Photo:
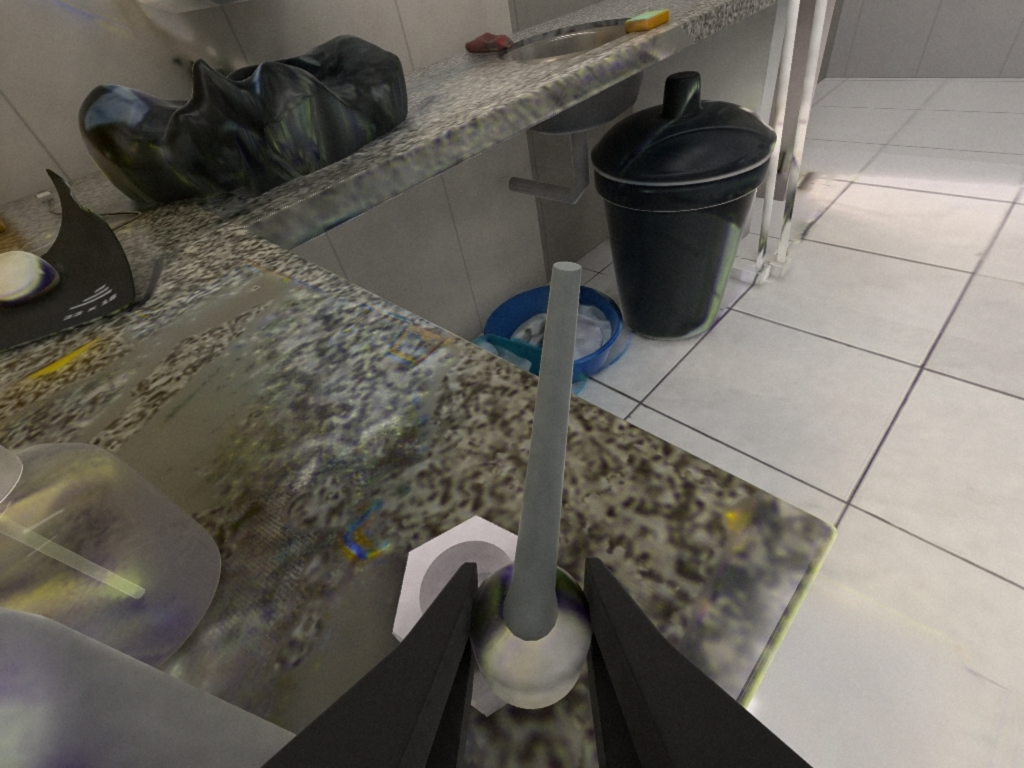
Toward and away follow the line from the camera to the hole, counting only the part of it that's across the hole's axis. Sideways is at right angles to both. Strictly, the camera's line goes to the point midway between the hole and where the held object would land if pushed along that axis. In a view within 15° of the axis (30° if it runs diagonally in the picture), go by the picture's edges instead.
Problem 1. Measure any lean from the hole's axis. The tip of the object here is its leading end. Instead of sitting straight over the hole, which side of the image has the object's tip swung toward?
Left
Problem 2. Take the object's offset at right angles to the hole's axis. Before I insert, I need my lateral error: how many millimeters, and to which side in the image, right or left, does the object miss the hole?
7.6 mm, right
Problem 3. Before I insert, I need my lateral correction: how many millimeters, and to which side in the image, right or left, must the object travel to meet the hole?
7.6 mm, left
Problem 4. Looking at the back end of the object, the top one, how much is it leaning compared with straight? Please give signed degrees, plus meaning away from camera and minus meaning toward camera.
-8°
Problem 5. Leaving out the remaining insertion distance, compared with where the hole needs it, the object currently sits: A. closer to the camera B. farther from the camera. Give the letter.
A
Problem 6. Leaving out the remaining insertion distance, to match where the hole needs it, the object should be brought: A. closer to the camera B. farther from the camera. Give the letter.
B
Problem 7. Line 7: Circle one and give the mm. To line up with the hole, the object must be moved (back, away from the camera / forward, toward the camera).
Back, away from the camera, 21.5 mm
